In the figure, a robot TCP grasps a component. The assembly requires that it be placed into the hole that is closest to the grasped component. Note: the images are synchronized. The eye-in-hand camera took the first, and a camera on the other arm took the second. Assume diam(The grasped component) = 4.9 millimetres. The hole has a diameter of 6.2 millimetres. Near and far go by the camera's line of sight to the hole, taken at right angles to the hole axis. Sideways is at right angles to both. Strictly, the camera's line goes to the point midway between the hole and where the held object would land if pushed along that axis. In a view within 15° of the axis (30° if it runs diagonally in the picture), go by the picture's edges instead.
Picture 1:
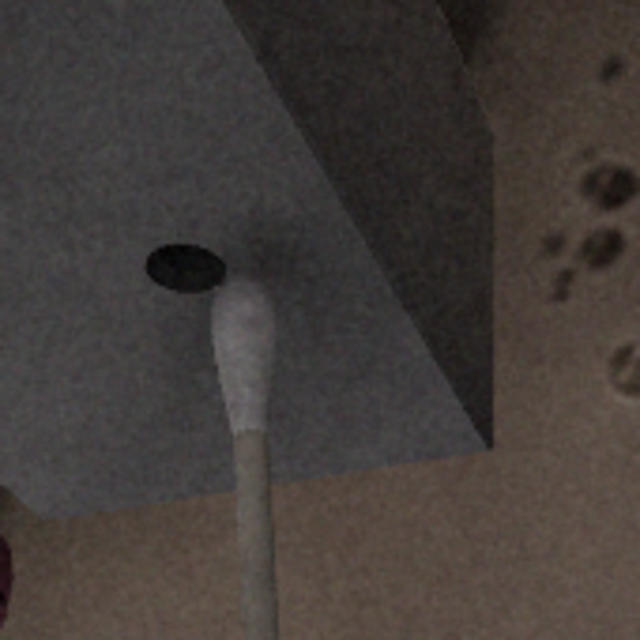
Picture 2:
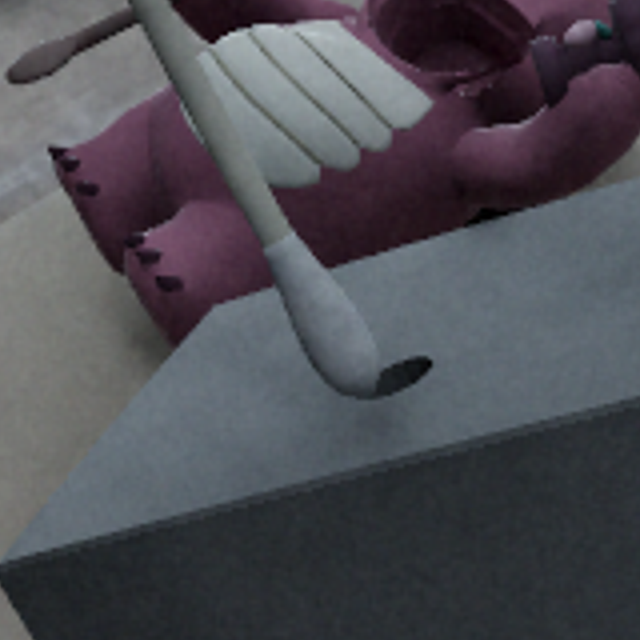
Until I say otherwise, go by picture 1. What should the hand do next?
Swing the component's back end 6.0° left, pivoting on its leading end. Move the component 4.3 mm left and 1.9 mm farther from the camera. Then guide it straight in.
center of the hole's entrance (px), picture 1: (185, 269)
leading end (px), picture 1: (242, 272)
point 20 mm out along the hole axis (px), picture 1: (165, 502)
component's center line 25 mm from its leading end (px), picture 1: (258, 577)
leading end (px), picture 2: (368, 394)
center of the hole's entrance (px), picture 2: (396, 377)
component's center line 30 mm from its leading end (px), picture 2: (169, 42)
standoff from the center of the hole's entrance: 1.2 mm
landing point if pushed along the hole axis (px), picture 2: (374, 408)
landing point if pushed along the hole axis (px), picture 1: (243, 259)
